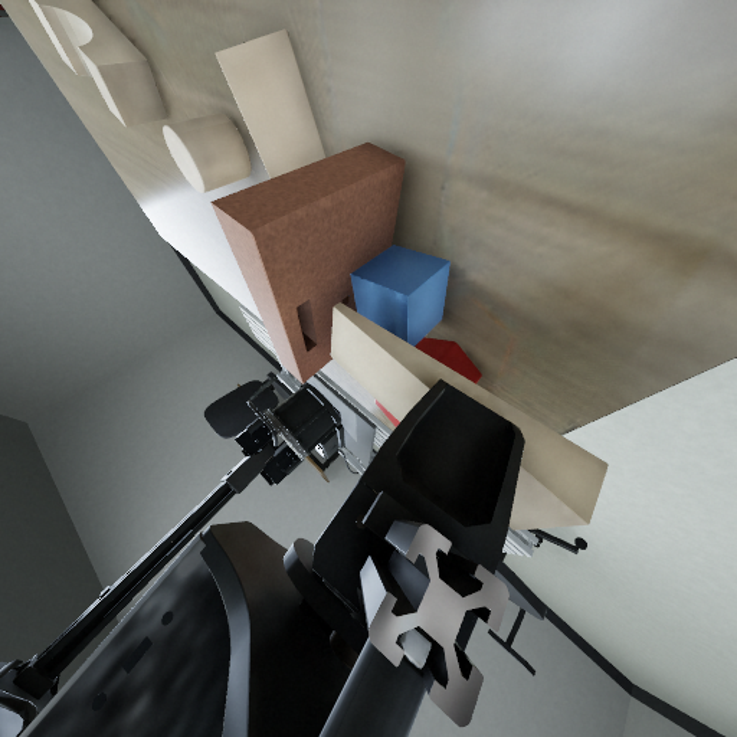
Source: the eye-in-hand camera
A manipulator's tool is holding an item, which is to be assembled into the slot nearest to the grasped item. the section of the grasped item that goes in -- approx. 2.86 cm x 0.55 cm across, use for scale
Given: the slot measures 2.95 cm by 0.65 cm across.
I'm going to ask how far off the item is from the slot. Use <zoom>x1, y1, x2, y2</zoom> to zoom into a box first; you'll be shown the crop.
<zoom>230, 220, 590, 580</zoom>
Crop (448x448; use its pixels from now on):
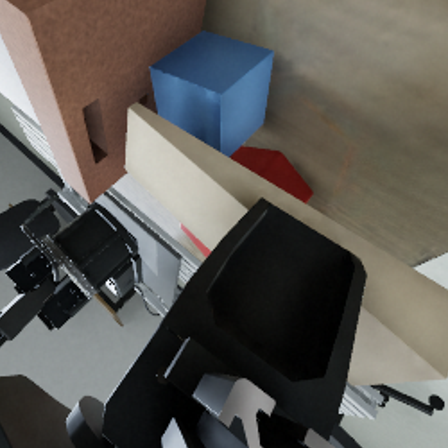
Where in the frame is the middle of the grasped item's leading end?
(129, 138)
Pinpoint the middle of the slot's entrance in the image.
(96, 134)
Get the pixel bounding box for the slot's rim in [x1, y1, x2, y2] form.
[81, 97, 108, 164]
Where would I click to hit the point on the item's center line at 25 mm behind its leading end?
(190, 185)
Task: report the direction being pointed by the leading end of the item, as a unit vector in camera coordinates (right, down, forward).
[-0.76, -0.60, 0.27]
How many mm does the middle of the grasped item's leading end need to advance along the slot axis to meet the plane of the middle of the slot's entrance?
11 mm
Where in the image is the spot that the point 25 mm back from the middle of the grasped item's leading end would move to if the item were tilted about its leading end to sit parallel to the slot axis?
(189, 186)
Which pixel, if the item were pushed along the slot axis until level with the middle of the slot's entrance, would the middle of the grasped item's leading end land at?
(105, 119)
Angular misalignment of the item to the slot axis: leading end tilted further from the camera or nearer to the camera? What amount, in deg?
1 deg nearer
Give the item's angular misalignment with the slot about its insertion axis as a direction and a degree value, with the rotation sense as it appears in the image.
clockwise 7 deg
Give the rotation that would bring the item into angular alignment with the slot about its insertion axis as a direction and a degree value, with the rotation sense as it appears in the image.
anticlockwise 7 deg
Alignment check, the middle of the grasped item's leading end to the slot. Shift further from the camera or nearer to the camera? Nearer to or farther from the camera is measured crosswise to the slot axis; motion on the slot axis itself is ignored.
Further
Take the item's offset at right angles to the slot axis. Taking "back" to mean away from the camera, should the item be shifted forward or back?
back
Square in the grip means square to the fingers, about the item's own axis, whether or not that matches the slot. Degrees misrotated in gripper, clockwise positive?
+8°
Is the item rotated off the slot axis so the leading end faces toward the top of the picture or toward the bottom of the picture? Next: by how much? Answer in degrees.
1 deg down
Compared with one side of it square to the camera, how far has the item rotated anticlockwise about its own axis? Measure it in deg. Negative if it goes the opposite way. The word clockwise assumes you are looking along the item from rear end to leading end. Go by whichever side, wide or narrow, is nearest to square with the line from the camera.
-35
